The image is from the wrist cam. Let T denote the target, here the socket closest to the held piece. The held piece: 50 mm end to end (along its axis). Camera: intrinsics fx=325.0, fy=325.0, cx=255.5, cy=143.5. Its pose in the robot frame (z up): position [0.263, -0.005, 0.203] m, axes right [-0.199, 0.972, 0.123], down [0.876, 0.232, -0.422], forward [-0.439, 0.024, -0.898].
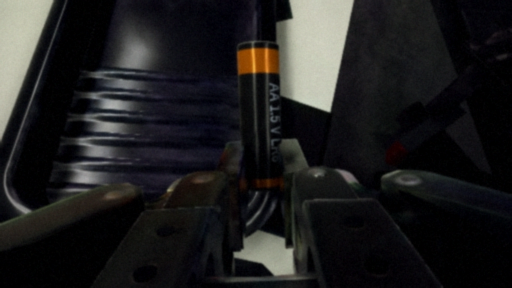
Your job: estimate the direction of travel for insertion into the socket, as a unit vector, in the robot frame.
[0.82, -0.02, -0.57]

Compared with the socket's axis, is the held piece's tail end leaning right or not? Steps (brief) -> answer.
Leading end at [262, 191]
50 mm back along its center line: [260, 46]
If it were straight, that would be at [302, 50]
The difference has a component of 41.9 px left
At about 2.96 px/mm, that's 41.9 / 2.96 = 14.2 mm
Its tail end leans asin(14.2 / 50) = 16° that way, so its leading end points right
So: no

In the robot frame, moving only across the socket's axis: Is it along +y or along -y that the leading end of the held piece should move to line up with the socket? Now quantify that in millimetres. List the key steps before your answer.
Move right ≈ 2.4 mm, along [0.08, 0.99, 0.07]
Move farther from the camera ≈ -1.9 mm, along [-0.56, 0.10, -0.82]
y: 2.4 × 0.99 + -1.9 × 0.1 = 2.2 mm
So: 2.2 mm +y

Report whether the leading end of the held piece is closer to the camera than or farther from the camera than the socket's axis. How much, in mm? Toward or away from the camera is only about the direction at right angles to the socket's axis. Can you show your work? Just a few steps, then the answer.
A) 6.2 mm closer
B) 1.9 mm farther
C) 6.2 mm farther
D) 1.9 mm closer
Leading end at [262, 191], socket at [245, 278]
Gap along the axis ≈ 32.6 mm
Pushed straight in, it lands at [240, 273]
Its miss has a component of 2.8 px farther from the camera
Scale that way ≈ 1.48 px/mm
Offset = 2.8 / 1.48 = 1.9 mm
So: B

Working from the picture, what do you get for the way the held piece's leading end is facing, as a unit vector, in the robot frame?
[0.83, 0.26, -0.50]
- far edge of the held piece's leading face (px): [264, 186]
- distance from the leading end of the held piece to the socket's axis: 3.1 mm
